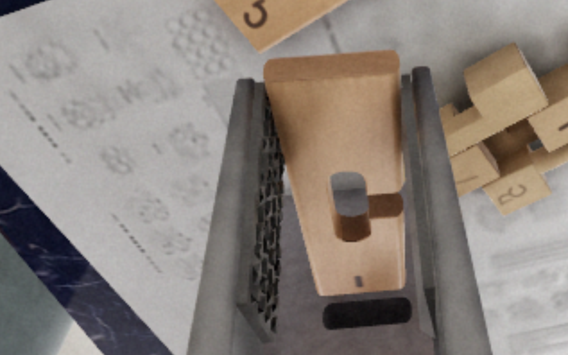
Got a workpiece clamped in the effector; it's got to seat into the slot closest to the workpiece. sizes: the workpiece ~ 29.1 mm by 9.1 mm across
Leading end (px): (360, 280)
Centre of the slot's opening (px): (367, 313)
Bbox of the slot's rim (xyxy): [322, 297, 412, 329]
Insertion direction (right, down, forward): [0.09, 0.80, 0.59]
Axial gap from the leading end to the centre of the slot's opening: 17 mm
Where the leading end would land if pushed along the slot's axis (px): (366, 313)

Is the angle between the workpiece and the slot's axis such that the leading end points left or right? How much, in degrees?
1° left

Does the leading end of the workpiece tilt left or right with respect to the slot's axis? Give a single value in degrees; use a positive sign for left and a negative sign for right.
1

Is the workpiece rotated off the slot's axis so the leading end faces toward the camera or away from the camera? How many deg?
10° away
